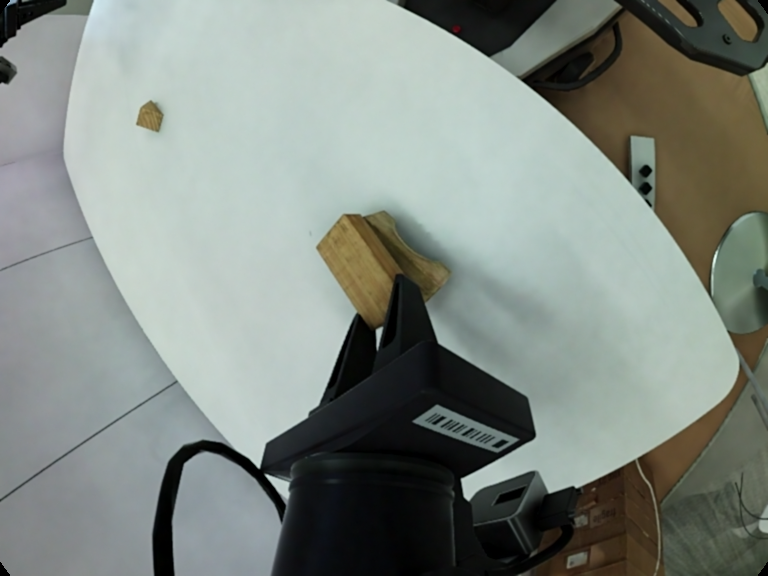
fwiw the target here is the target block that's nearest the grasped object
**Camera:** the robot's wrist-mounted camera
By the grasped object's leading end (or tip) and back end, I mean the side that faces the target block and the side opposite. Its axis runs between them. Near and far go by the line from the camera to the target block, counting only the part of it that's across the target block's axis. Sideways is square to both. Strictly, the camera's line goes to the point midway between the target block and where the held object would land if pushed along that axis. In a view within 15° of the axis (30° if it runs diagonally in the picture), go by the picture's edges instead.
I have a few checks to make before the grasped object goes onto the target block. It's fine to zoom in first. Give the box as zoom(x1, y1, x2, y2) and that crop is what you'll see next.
zoom(230, 120, 460, 350)
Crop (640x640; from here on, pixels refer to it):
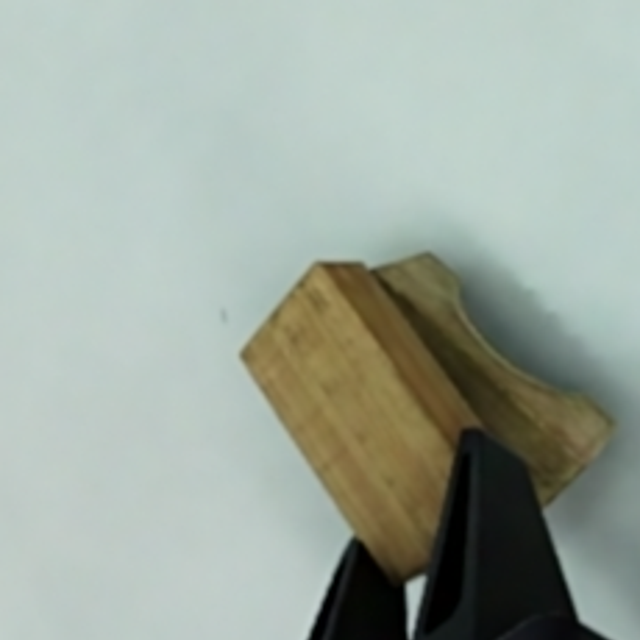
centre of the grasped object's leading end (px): (398, 415)
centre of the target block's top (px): (436, 412)
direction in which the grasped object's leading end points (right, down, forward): [0.54, -0.17, 0.83]
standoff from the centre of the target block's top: 5.8 mm
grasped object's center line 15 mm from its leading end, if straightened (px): (363, 437)
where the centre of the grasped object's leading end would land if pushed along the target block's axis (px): (411, 407)
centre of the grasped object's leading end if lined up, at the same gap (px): (424, 420)

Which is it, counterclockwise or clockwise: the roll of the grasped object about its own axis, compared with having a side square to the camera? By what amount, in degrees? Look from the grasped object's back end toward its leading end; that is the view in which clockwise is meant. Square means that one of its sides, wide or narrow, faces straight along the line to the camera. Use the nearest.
counterclockwise, 27 degrees

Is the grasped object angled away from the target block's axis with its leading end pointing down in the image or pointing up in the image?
down

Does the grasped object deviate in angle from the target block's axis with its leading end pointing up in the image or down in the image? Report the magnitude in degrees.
down, 11 degrees

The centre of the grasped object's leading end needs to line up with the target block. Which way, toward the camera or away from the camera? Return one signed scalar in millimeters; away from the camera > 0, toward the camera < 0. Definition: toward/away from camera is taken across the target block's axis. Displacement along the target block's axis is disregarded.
-4.4

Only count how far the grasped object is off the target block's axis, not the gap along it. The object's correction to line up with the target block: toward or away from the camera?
Toward

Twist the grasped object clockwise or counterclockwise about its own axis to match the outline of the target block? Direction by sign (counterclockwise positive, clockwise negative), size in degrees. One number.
7

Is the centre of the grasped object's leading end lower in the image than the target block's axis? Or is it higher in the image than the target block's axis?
higher
